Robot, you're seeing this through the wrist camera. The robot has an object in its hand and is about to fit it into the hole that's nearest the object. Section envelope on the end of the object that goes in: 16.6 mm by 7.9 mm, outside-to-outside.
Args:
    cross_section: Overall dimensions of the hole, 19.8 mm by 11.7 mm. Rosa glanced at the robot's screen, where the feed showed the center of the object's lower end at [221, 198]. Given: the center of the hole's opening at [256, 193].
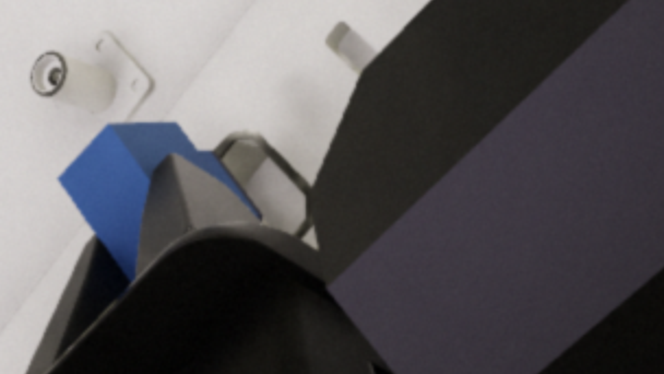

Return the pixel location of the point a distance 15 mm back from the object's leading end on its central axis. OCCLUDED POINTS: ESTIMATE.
[167, 204]
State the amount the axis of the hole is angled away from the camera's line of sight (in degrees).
35
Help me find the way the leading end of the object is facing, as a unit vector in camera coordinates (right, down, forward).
[0.60, 0.04, 0.80]
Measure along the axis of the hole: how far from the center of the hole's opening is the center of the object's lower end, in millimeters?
15.9 mm
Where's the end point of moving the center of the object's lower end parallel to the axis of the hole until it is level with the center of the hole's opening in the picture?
[278, 214]
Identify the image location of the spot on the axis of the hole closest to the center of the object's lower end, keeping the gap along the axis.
[198, 176]
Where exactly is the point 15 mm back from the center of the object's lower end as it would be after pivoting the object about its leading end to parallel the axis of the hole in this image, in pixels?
[161, 182]
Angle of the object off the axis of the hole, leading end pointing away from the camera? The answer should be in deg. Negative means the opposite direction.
7
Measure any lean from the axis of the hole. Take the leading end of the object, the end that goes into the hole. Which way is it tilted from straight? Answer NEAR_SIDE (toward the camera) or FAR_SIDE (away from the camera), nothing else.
FAR_SIDE
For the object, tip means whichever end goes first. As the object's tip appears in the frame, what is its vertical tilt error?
Tip tilted up
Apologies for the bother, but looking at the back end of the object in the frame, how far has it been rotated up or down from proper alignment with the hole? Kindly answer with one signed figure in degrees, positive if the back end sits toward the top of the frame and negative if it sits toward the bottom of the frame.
-11°
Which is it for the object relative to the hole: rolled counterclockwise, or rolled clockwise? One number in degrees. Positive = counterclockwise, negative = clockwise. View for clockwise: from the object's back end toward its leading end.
-10
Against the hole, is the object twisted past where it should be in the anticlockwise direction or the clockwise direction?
clockwise
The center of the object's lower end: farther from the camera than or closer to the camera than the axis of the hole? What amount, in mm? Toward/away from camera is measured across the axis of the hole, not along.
5.1 mm closer
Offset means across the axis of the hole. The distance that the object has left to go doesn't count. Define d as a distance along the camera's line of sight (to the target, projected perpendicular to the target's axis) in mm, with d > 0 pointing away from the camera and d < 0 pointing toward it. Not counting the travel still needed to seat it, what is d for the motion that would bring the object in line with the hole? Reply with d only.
5.1
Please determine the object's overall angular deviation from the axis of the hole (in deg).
13
